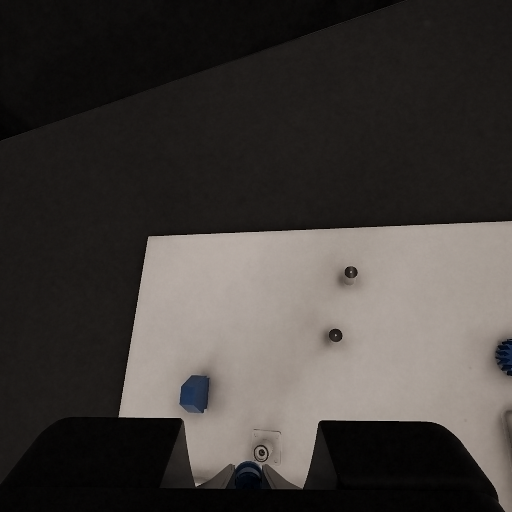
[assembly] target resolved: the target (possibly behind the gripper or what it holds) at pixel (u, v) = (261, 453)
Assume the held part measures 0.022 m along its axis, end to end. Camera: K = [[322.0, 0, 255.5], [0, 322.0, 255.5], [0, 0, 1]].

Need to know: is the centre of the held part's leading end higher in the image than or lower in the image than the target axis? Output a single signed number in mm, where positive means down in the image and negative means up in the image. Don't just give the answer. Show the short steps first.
Leading end at (248,478), target at (261,453)
Gap along the axis ≈ 30.4 mm
Pushed straight on, it lands at (260,461)
Its miss has a component of 7.7 px down in the image
Scale that way ≈ 2.11 px/mm
Offset = 7.7 / 2.11 = 3.6 mm
=> 3.6
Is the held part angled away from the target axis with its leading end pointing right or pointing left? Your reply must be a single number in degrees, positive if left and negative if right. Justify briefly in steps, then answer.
Leading end at (248,478)
10 mm back along its center line: (248,486)
If it were straight, that would be at (243,486)
The difference has a component of 4.9 px right
At about 2.28 px/mm, that's 4.9 / 2.28 = 2.1 mm
Its back end leans asin(2.1 / 10) = 12° that way, so its leading end points left
=> 12
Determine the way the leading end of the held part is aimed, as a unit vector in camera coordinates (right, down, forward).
[-0.01, 0.34, 0.94]
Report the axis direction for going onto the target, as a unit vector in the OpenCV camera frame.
[0.20, 0.33, 0.92]
